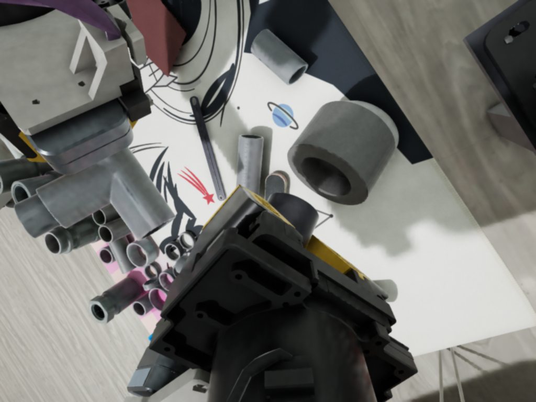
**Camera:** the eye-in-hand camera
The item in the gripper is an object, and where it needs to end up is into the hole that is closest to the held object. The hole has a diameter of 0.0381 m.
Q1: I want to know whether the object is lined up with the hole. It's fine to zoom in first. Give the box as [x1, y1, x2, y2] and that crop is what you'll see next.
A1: [230, 130, 370, 270]
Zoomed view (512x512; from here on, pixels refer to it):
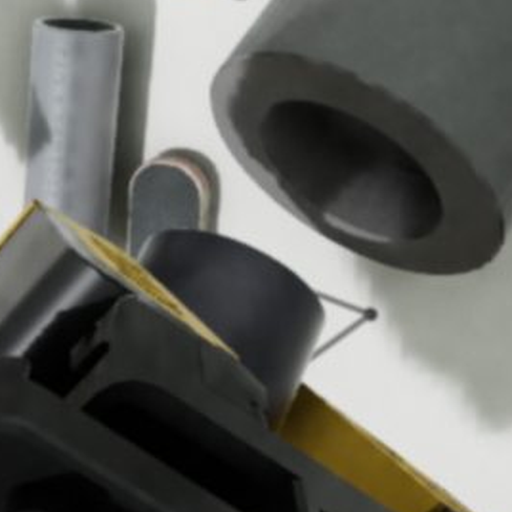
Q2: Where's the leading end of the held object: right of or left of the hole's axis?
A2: Left
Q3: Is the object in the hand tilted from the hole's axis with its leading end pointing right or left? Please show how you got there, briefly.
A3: Leading end at (233, 285)
10 mm back along its center line: (211, 333)
If it were straight, that would be at (203, 330)
The difference has a component of 8.3 px right
At about 5.84 px/mm, that's 8.3 / 5.84 = 1.4 mm
Its back end leans asin(1.4 / 10) = 8° that way, so its leading end points left
=> Left
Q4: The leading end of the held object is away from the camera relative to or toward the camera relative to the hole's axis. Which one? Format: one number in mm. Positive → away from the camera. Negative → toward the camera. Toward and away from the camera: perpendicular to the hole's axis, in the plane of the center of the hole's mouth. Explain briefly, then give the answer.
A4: Leading end at (233, 285), hole at (347, 172)
Gap along the axis ≈ 31.1 mm
Pushed straight in, it lands at (324, 153)
Its miss has a component of 3.5 px toward the camera
Scale that way ≈ 2.55 px/mm
Offset = 3.5 / 2.55 = 1.4 mm
=> -1.4
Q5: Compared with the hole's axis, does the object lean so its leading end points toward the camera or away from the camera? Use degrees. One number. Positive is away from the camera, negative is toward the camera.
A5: 5
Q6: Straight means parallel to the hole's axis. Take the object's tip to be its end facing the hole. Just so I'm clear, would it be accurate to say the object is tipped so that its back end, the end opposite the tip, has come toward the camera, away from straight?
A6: Yes
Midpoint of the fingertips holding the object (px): (178, 343)
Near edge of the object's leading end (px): (256, 247)
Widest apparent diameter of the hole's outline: 209 px
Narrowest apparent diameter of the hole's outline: 97 px
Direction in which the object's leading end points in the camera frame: [0.42, -0.81, 0.40]
